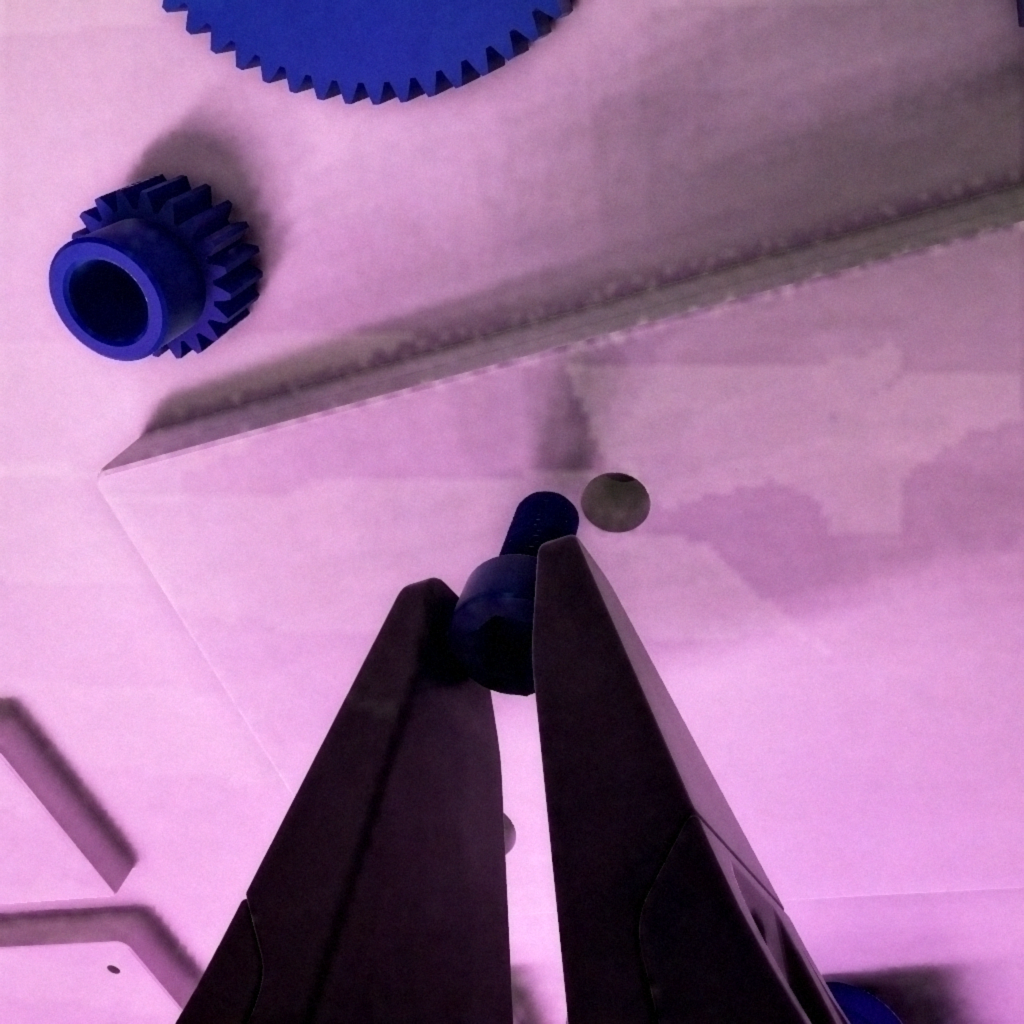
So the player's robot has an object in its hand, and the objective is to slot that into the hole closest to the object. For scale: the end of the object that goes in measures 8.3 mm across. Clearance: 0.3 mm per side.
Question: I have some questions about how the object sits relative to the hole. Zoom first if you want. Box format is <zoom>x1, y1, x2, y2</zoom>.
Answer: <zoom>430, 420, 700, 690</zoom>
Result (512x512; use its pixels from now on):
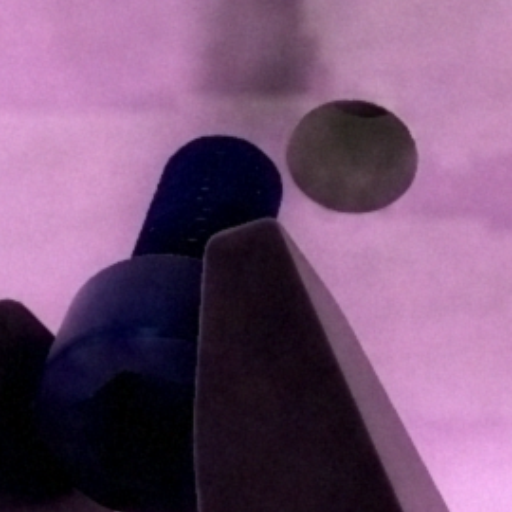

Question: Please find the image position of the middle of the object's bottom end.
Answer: [222, 186]

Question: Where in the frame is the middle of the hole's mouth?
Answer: [351, 158]

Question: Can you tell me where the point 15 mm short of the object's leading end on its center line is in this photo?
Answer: [185, 299]

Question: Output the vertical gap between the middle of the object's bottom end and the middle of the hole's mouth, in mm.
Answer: 5.3

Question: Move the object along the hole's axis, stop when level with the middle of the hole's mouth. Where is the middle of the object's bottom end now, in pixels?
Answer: [234, 146]

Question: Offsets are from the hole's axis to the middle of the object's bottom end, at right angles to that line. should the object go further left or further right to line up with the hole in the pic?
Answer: further right

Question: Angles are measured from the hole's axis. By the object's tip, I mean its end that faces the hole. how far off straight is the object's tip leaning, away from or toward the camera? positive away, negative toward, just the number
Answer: +4°

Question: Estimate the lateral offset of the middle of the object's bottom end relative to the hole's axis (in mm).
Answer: 8.3

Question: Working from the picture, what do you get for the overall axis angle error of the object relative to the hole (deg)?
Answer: 4
